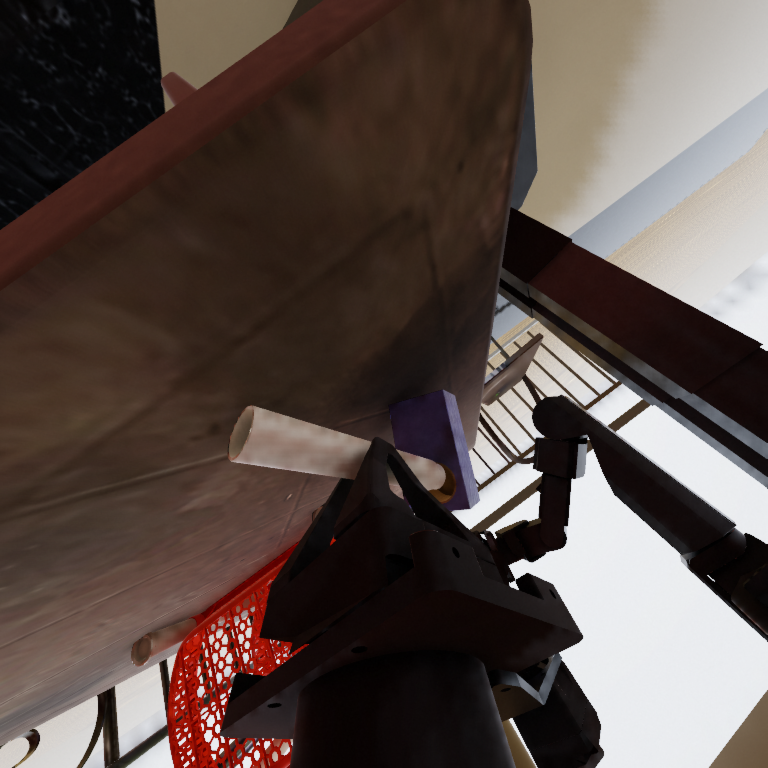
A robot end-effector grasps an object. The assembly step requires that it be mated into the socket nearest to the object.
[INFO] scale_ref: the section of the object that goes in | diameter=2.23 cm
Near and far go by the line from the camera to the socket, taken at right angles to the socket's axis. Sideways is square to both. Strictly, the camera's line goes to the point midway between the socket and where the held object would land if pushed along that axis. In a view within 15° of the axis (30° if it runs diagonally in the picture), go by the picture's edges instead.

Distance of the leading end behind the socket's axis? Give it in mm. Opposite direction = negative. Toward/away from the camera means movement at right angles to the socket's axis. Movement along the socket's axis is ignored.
-2

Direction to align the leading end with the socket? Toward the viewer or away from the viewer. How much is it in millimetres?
away, 2 mm

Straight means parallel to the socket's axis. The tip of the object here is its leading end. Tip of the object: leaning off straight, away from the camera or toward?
Toward

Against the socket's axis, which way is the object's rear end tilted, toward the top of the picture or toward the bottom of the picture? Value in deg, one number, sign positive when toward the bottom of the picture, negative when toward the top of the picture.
-15.8

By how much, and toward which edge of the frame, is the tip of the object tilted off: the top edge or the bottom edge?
15.8° toward the bottom edge

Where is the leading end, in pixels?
[435, 476]

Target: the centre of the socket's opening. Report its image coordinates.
[436, 482]

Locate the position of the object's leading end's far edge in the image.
[425, 480]

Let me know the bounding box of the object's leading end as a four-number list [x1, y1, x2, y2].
[425, 463, 446, 489]

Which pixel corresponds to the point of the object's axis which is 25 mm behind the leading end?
[415, 471]

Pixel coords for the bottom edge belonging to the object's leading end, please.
[438, 489]

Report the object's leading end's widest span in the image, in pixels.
26 px

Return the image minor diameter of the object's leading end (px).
21 px

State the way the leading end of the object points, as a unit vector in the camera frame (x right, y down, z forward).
[0.69, 0.35, 0.64]

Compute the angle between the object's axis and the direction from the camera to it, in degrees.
34.2 degrees

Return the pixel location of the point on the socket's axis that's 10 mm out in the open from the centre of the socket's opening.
[432, 484]

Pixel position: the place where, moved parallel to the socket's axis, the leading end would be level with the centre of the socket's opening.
[437, 475]
